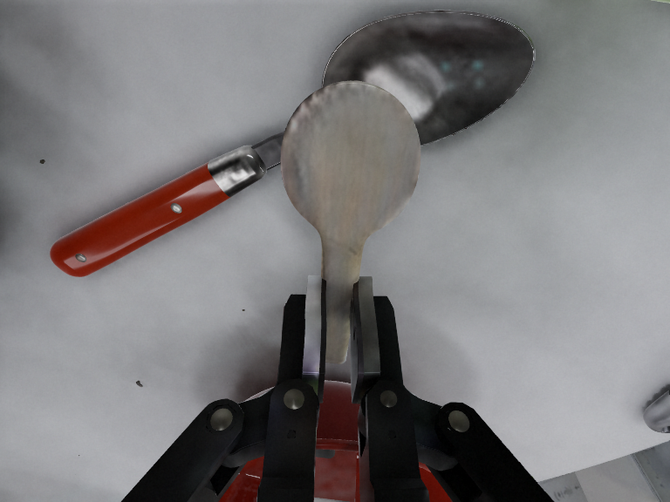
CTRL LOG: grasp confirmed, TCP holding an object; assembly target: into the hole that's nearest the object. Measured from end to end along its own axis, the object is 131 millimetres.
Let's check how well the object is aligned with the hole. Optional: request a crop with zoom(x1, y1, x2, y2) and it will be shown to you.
zoom(150, 202, 450, 502)
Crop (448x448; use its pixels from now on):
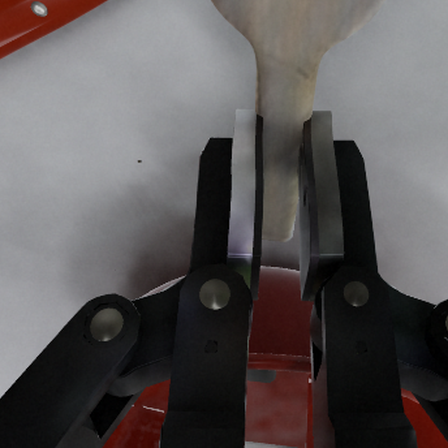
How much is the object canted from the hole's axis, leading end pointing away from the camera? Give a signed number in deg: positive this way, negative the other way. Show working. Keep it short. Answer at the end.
If it were straight, the object would be seen about 37° from end-on
It's seen about 25° from end-on
Its rear end leans 37 - 25 = 12° towards the camera, so its leading end points away from the camera
Answer: 12
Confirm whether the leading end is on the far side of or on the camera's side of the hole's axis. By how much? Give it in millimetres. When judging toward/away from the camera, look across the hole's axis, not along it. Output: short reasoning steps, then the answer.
Leading end at (270,233), hole at (256,372)
Gap along the axis ≈ 68.5 mm
Pushed straight in, it lands at (259,347)
Its miss has a component of 24.7 px away from the camera
Scale that way ≈ 2.68 px/mm
Offset = 24.7 / 2.68 = 9.2 mm
Answer: far side, 9.2 mm
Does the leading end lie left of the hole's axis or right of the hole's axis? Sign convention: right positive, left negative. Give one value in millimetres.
0.3
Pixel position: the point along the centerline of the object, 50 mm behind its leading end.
(279,143)
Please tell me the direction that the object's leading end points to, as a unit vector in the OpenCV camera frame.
[-0.05, 0.64, 0.77]
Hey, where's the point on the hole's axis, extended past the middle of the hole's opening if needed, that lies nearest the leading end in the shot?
(266,259)
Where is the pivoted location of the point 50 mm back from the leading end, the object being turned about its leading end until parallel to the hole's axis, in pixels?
(282,110)
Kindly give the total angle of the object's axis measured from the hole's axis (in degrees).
13°
